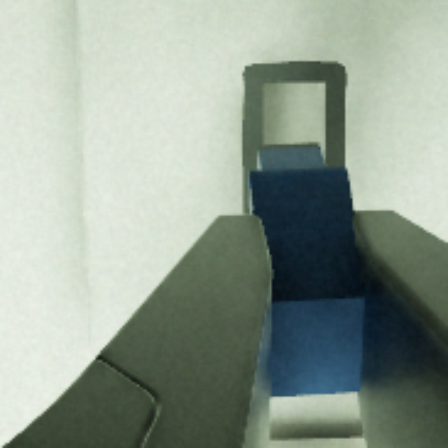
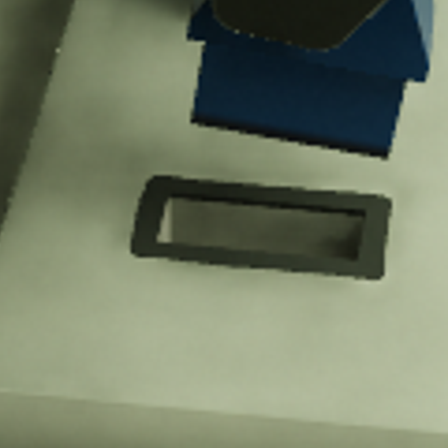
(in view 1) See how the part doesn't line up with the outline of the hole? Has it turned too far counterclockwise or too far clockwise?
counterclockwise

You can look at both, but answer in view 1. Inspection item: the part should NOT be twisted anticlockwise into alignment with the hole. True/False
True

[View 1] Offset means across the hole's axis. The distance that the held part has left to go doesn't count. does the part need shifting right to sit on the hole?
yes

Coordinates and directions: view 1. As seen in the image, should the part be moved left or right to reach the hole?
Right

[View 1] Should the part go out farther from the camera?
No

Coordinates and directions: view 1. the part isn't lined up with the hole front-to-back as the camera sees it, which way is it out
back, away from the camera

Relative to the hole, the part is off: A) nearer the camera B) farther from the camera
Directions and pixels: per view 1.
B

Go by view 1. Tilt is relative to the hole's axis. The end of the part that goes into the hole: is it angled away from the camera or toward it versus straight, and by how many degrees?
Toward the camera, 8°

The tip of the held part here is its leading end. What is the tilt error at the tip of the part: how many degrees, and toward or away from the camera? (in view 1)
8° toward the camera
